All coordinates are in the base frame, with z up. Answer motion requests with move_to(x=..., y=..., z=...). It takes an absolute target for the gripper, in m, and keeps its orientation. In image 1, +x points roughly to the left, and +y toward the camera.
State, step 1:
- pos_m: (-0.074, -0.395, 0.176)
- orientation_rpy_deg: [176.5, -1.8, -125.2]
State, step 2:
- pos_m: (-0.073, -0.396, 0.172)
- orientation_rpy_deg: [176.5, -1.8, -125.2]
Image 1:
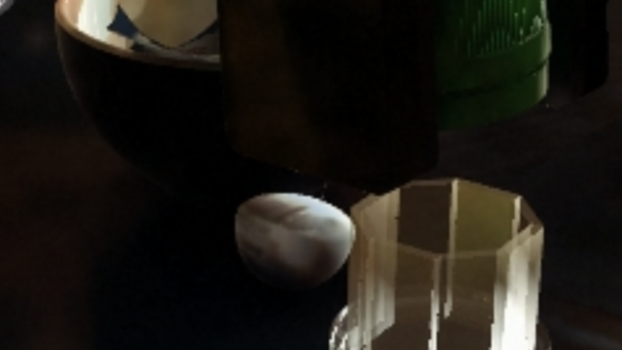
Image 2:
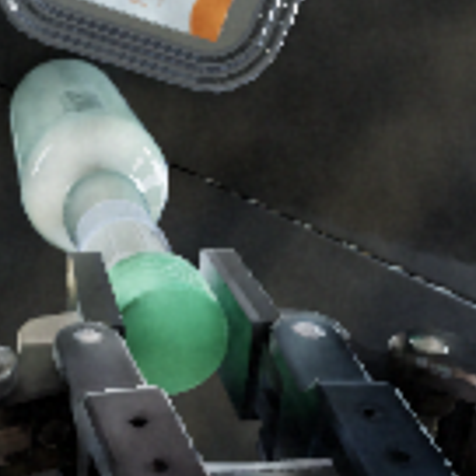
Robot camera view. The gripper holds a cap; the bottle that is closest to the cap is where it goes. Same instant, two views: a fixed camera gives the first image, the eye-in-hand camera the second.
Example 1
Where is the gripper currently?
(-0.073, -0.396, 0.172)
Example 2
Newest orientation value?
[176.5, -1.8, -125.2]
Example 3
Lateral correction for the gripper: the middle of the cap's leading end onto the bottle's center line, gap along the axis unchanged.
move_to(x=-0.075, y=-0.394, z=0.172)
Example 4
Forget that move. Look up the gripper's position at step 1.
(-0.074, -0.395, 0.176)
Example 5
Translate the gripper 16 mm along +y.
move_to(x=-0.073, y=-0.380, z=0.172)
